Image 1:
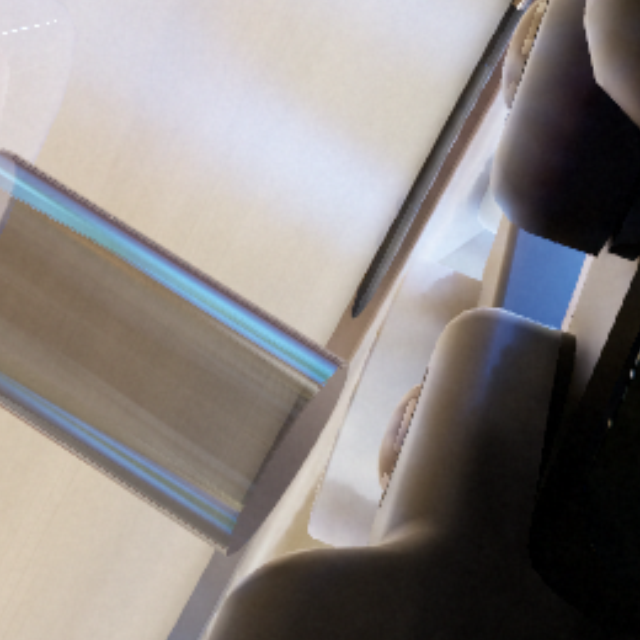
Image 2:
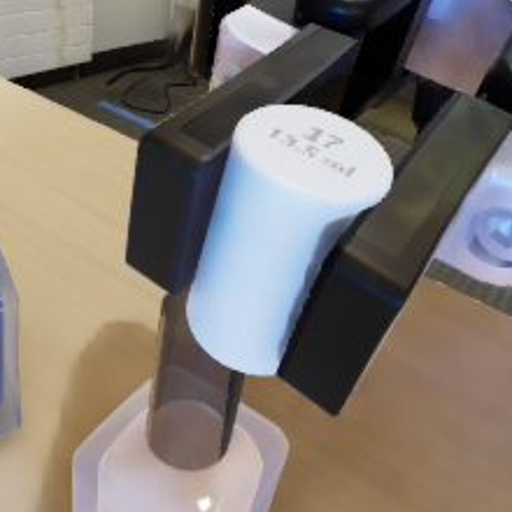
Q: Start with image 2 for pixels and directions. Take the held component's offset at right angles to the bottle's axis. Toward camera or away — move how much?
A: 2 mm away from the camera.

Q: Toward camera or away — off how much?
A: 2 mm toward the camera.

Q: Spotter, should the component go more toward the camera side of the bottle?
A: No

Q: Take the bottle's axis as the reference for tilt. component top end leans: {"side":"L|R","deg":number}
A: {"side":"R","deg":5}

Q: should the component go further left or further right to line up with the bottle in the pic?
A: further left

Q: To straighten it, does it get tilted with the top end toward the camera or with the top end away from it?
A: Top away
